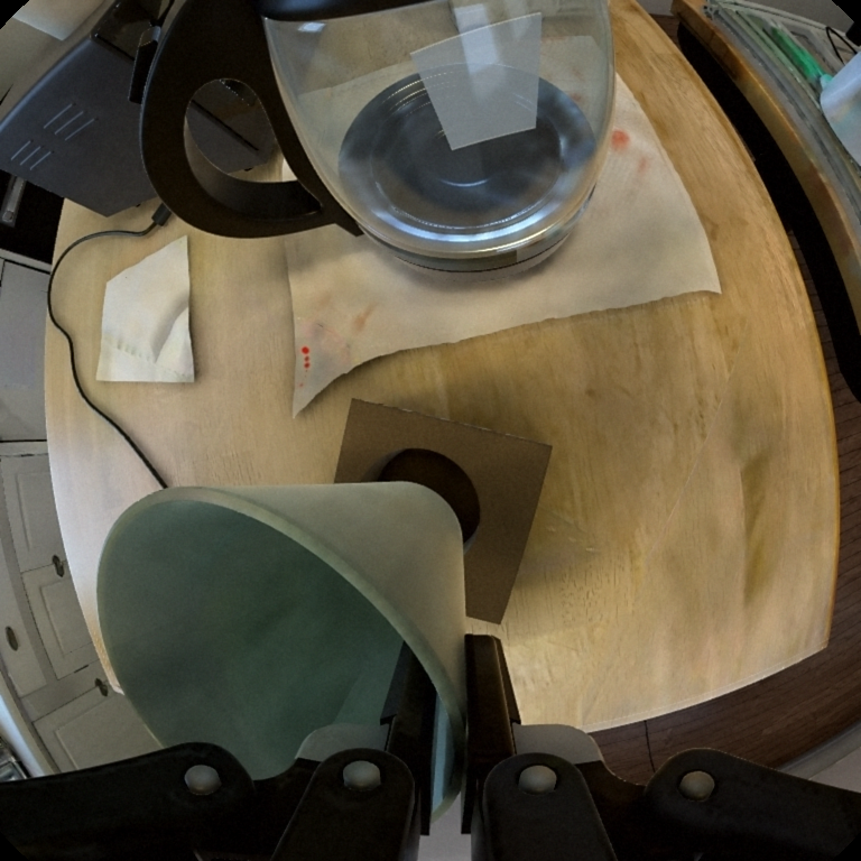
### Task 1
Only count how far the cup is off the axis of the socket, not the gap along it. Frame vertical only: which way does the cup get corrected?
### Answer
Toward the top
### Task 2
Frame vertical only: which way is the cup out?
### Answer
Toward the bottom
